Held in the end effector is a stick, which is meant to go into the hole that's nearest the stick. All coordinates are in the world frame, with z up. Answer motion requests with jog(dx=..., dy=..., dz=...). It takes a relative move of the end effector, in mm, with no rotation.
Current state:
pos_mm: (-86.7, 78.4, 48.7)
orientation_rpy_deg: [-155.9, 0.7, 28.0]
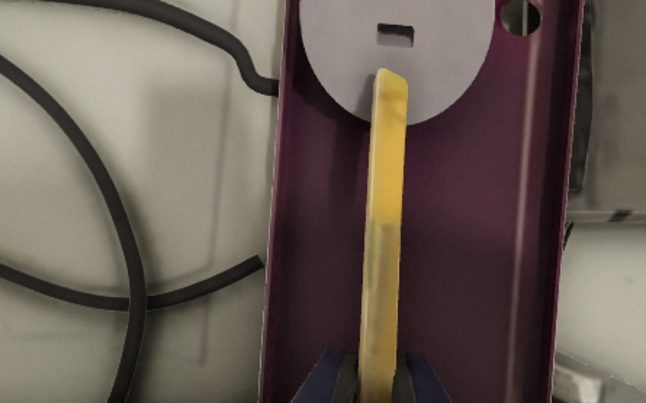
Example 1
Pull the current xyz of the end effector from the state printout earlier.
(-86.7, 78.4, 48.7)
